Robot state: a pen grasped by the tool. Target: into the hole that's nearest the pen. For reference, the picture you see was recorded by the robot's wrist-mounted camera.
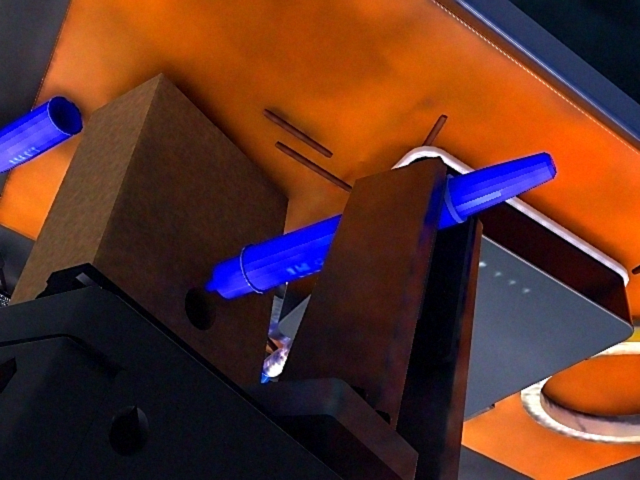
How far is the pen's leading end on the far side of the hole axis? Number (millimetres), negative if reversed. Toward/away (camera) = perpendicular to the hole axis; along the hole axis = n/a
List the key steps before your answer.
Leading end at x=206, y=287, hole at x=200, y=308
Gap along the axis ≈ 2.0 mm
Pushed straight in, it lands at x=201, y=289
Its miss has a component of 6.2 px away from the camera
Scale that way ≈ 2.1 px/mm
Offset = 6.2 / 2.1 = 3.0 mm
So: +3.0
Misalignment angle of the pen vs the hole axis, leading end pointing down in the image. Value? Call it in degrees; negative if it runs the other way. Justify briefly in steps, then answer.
Leading end at x=206, y=287
50 mm back along its center line: x=339, y=240
If it were straight, that would be at x=339, y=245
The difference has a component of 4.1 px up in the image
At about 3.57 px/mm, that's 4.1 / 3.57 = 1.1 mm
Its rear end leans asin(1.1 / 50) = 1° that way, so its leading end points down in the image
So: +1
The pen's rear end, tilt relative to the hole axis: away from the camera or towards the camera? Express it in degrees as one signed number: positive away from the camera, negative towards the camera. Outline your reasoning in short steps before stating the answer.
If it were straight, the pen would be seen about 50° from end-on
It's seen about 51° from end-on
Its rear end leans 51 - 50 = 1° away from the camera, so its leading end points towards the camera
So: +1
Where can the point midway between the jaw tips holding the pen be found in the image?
x=418, y=205
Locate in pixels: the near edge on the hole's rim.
x=186, y=313
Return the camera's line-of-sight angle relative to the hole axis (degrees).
49
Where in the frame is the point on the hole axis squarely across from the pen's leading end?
x=205, y=306
